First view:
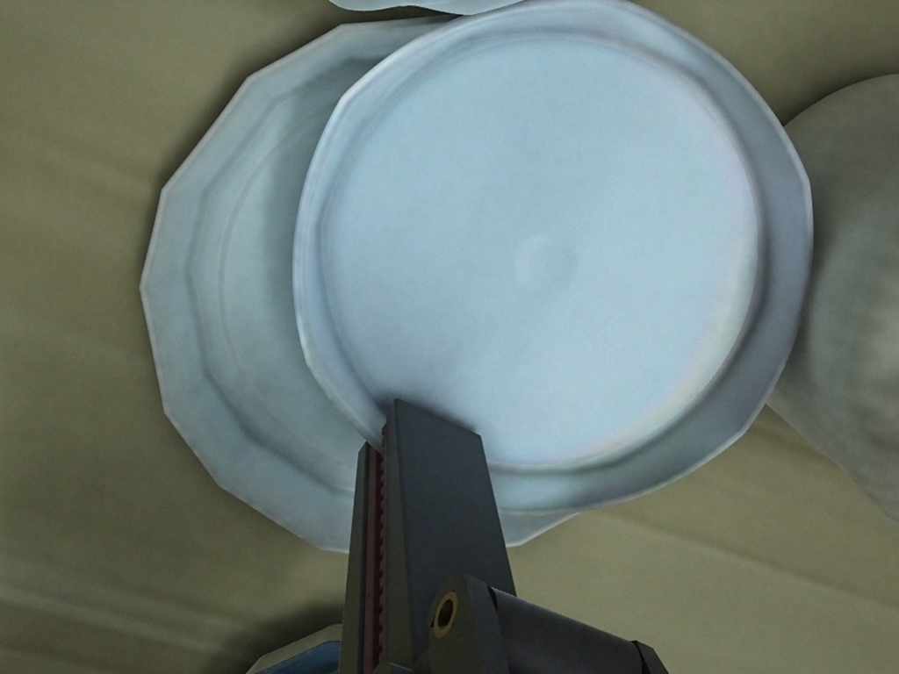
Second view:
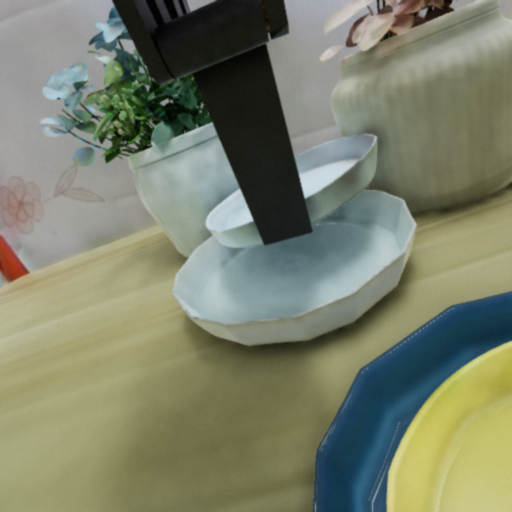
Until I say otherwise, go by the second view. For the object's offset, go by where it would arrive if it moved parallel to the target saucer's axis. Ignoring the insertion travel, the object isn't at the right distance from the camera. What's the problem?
It's too far from the camera.

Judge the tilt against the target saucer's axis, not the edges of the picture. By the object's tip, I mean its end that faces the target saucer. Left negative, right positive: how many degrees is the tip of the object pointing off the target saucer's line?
8°

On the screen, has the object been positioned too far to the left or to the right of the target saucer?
It has been positioned too far to the right.

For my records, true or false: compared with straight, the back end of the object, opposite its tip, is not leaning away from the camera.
False

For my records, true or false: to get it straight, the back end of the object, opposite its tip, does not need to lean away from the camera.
True

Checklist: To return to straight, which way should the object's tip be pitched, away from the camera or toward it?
The tip should be pitched 2° away from the camera.
